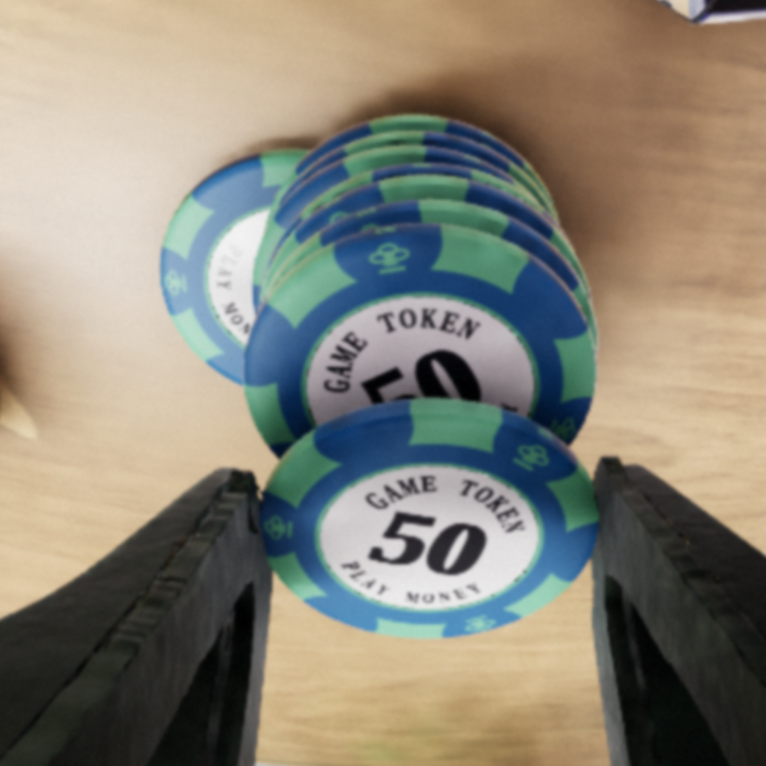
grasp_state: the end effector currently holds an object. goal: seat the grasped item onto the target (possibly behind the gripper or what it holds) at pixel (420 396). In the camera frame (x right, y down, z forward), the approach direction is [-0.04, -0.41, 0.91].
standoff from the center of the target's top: 4.3 mm
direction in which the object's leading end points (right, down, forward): [-0.03, -0.40, 0.92]
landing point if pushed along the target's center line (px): [428, 499]
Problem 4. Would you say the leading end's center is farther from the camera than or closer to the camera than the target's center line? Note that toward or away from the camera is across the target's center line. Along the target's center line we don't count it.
farther
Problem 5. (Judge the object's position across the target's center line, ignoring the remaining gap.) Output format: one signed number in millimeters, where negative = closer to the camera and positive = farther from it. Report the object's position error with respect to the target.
16.5
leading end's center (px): [428, 525]
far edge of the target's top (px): [424, 519]
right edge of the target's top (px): [599, 387]
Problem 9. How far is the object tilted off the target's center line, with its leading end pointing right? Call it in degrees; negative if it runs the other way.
0.6
